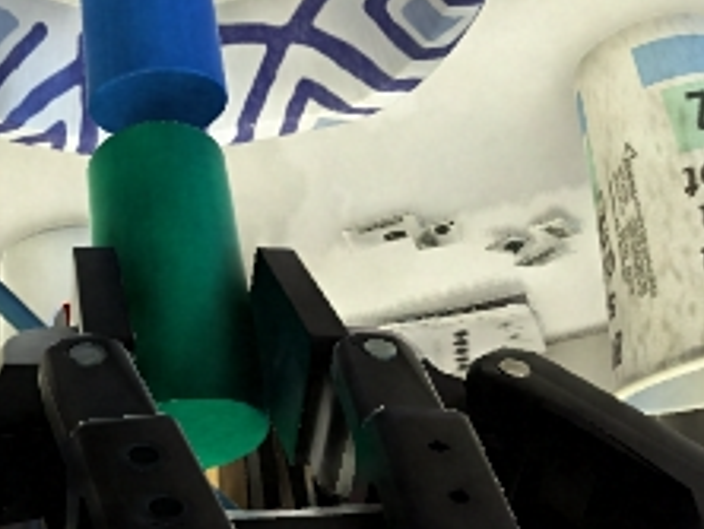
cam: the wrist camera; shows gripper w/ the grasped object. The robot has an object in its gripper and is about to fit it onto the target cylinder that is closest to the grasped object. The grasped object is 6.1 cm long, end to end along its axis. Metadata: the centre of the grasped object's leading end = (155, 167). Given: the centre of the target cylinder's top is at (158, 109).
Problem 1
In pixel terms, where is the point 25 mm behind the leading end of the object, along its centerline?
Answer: (168, 267)
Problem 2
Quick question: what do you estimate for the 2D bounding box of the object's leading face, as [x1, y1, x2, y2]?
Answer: [86, 118, 224, 212]
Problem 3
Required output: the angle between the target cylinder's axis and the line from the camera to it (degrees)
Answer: 60.2
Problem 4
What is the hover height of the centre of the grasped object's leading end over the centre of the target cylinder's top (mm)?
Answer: 12.5
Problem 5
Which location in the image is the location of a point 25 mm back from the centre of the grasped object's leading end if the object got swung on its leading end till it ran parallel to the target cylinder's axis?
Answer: (164, 284)
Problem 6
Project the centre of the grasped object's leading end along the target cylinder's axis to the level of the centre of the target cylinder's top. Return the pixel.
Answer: (151, 114)
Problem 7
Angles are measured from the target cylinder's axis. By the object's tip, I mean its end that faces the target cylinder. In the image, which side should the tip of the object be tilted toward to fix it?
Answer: Right
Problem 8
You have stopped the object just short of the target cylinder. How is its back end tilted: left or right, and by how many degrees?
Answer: Right, 2.0°
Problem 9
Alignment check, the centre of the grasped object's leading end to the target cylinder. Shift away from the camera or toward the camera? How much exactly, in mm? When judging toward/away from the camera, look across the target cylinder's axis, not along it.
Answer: 1.8 mm toward
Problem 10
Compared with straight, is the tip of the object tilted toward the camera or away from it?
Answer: The tip is tilted 15.3° away from the camera.
